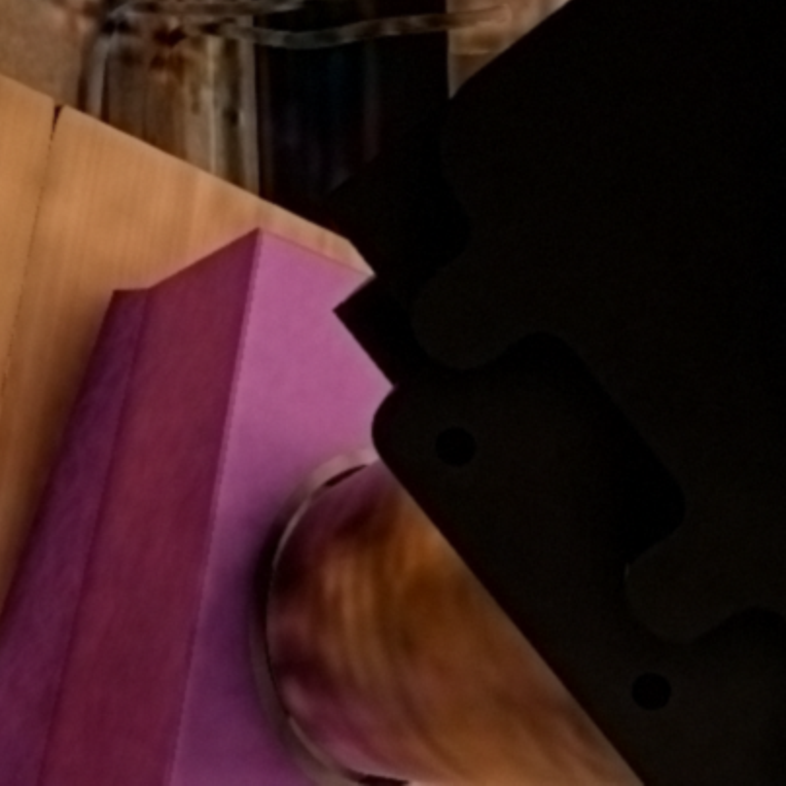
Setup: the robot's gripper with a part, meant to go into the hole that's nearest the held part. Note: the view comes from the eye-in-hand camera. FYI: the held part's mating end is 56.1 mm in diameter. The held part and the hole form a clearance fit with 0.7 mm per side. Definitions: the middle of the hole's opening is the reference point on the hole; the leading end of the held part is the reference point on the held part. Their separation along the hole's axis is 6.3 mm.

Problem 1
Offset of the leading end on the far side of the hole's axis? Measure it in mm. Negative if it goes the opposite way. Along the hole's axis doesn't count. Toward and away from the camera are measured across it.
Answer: -7.7

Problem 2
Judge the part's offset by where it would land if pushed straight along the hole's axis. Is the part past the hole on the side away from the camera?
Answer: No

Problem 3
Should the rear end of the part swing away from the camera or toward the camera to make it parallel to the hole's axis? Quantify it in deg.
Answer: away, 3°

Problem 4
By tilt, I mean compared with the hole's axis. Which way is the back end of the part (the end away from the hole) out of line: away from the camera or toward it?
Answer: Toward it
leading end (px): (383, 617)
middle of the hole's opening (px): (393, 615)
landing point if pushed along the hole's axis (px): (361, 621)
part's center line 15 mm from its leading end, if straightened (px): (439, 604)
